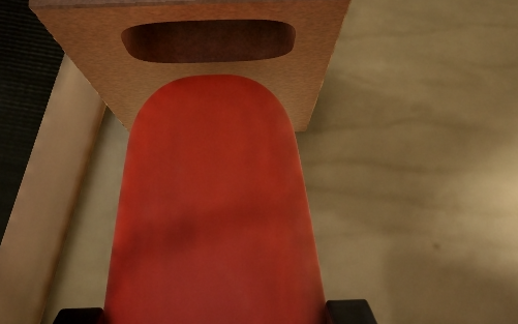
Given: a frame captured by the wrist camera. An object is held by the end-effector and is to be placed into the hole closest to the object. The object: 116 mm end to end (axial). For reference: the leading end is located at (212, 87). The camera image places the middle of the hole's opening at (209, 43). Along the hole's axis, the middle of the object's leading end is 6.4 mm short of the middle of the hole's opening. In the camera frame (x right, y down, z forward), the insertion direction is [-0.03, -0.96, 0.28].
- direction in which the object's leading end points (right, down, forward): [-0.04, -0.87, 0.49]
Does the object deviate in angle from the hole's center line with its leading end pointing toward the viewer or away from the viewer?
away
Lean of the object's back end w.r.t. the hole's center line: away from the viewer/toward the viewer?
toward
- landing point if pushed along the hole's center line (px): (211, 60)
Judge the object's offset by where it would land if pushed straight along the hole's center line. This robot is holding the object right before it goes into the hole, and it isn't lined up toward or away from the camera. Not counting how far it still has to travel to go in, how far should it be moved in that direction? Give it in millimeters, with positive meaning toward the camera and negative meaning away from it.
+9.5 mm
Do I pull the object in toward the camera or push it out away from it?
Pull it in toward the camera, 9.5 mm.
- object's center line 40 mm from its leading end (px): (214, 269)
